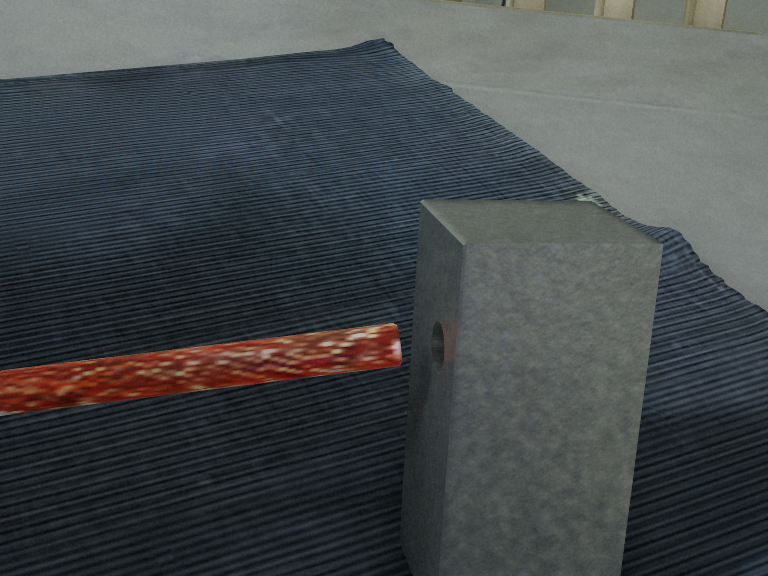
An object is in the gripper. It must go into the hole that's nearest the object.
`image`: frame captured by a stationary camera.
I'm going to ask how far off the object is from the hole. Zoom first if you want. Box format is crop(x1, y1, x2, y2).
crop(250, 190, 500, 440)
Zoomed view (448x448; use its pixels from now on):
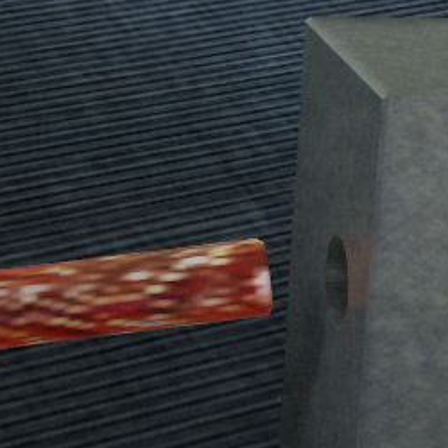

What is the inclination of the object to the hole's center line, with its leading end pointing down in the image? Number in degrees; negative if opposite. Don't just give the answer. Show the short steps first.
Leading end at [265, 276]
20 mm back along its center line: [86, 298]
If it were straight, that would be at [85, 279]
The difference has a component of 19.3 px down in the image
At about 9.16 px/mm, that's 19.3 / 9.16 = 2.1 mm
Its tail end leans asin(2.1 / 20) = 6° that way, so its leading end points up in the image
Answer: -6

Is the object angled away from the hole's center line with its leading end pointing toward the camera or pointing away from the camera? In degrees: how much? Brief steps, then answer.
If it were straight, the object would be seen about 78° from end-on
It's seen about 84° from end-on
Its tail end leans 84 - 78 = 6° away from the camera, so its leading end points toward the camera
Answer: Toward, 6°

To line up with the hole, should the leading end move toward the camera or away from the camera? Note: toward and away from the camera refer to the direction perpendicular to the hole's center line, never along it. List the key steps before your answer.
Leading end at [265, 276], hole at [336, 281]
Gap along the axis ≈ 7.0 mm
Pushed straight in, it lands at [327, 275]
Its miss has a component of 9.3 px away from the camera
Scale that way ≈ 2.14 px/mm
Offset = 9.3 / 2.14 = 4.3 mm
Answer: Toward
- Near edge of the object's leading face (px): [270, 276]
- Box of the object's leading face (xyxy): [259, 238, 272, 315]
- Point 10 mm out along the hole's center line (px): [246, 283]
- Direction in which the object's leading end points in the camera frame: [0.99, -0.12, 0.10]
